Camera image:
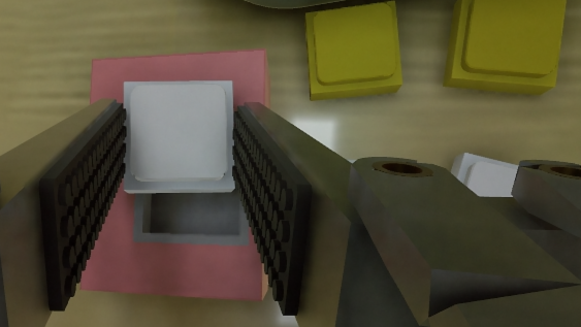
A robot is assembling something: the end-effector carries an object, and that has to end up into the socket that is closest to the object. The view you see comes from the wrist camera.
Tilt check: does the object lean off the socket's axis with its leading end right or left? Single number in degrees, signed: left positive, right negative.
13
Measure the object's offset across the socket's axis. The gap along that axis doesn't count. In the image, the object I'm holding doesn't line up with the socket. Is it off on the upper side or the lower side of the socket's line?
upper
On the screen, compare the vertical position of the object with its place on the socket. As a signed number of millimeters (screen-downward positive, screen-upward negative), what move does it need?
+12 mm
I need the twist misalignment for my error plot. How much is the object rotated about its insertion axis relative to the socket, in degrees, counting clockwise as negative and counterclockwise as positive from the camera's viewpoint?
3°
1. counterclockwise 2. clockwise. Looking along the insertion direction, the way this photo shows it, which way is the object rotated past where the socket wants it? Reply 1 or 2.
1
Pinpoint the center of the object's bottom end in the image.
(179, 141)
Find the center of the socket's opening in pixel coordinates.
(190, 184)
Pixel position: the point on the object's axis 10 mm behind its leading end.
(178, 134)
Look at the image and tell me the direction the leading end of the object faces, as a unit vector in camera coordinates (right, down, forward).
[-0.01, 0.10, 0.99]
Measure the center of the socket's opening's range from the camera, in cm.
15.1 cm
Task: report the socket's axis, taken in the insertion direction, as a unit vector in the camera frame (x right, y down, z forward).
[0.23, 0.10, 0.97]
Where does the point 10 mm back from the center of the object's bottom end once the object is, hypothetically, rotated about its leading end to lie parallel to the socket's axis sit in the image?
(170, 134)
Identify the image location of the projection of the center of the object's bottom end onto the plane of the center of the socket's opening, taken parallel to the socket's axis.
(189, 149)
